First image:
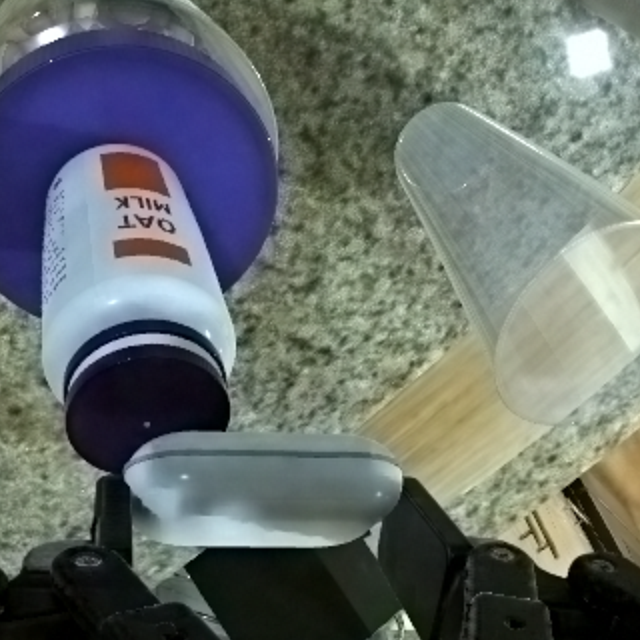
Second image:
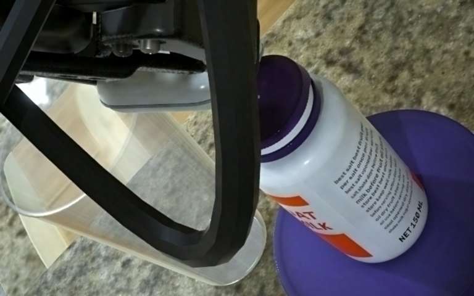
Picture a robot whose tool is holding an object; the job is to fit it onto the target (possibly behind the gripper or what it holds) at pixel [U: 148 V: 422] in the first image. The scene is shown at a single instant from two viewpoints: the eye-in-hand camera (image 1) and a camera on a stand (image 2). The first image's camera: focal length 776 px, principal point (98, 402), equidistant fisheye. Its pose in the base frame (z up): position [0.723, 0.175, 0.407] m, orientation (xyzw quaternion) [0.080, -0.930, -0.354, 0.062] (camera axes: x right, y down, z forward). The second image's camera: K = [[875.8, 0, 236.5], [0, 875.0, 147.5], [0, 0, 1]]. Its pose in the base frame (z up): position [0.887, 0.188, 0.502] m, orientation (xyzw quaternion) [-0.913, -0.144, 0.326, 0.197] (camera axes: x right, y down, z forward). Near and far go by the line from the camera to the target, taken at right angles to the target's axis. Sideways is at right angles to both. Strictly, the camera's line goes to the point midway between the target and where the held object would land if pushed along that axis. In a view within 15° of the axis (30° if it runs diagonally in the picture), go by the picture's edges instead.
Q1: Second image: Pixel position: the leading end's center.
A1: (187, 88)
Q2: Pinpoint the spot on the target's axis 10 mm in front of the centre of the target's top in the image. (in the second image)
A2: (242, 84)
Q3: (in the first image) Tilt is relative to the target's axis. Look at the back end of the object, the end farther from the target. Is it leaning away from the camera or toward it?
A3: Away
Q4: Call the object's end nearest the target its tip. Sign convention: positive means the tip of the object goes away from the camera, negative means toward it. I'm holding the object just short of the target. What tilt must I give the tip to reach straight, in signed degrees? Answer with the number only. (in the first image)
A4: 25
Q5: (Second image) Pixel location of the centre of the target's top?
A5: (256, 98)
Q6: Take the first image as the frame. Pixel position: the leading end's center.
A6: (258, 453)
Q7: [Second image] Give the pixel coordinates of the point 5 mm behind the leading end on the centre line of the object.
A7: (182, 76)
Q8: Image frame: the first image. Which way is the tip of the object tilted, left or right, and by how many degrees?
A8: Right, 12 degrees
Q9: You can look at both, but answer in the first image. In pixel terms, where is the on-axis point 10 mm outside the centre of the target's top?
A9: (153, 453)
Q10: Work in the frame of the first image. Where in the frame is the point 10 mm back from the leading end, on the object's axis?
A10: (259, 497)
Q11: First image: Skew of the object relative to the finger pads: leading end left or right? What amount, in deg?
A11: 1° right
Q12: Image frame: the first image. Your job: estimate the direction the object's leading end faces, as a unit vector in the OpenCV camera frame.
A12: [0.04, -0.93, 0.37]
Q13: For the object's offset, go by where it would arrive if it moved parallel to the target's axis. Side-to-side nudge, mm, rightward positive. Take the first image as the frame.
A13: -22.8 mm
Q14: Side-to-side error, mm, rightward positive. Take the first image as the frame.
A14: 22.8 mm
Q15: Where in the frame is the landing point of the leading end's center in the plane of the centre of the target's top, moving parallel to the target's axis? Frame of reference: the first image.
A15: (247, 415)
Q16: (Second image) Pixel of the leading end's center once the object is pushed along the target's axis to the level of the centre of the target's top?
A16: (206, 104)
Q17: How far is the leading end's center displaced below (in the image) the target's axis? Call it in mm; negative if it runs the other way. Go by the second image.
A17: +14.3
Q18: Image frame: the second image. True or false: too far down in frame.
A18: True
